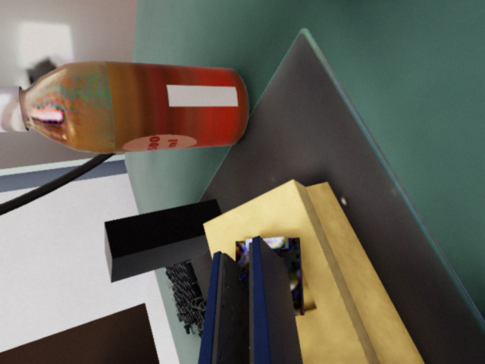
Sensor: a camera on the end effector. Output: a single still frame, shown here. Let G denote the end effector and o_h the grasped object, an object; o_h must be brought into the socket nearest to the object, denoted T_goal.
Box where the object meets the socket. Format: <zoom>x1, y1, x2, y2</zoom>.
<zoom>170, 154, 380, 364</zoom>
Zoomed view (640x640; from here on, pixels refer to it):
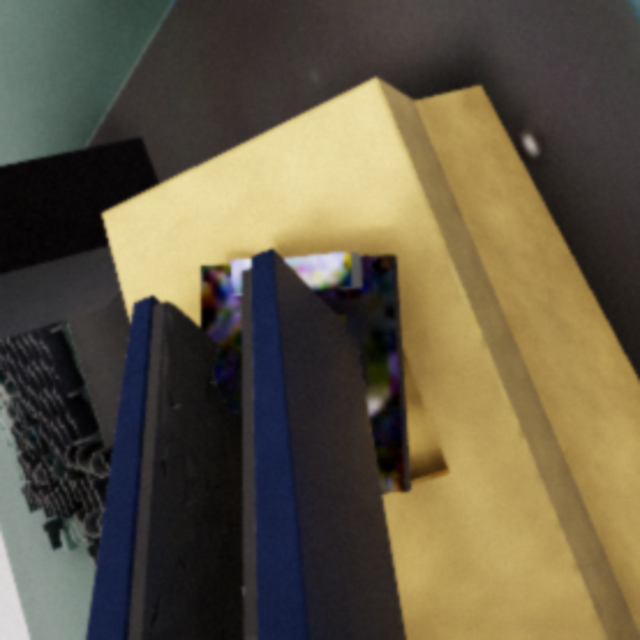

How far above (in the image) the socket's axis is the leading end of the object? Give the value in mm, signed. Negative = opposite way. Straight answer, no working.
4.2

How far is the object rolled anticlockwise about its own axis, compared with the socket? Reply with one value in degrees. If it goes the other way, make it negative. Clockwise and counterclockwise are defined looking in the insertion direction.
-18.1

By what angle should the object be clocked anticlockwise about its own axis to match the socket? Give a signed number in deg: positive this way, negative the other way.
18.1

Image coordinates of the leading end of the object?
(301, 369)

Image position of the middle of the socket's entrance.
(311, 392)

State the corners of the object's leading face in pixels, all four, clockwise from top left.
(208, 266), (396, 255), (411, 490), (210, 477)

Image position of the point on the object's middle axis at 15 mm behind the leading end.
(263, 371)

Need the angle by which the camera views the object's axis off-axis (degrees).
24.3°

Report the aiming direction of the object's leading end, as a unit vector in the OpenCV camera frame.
[0.48, 0.23, 0.85]

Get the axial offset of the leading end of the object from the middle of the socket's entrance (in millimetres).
4.1 mm

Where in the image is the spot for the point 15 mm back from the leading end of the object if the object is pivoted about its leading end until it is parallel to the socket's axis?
(263, 373)

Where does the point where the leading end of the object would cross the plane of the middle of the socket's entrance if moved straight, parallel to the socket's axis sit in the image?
(310, 367)
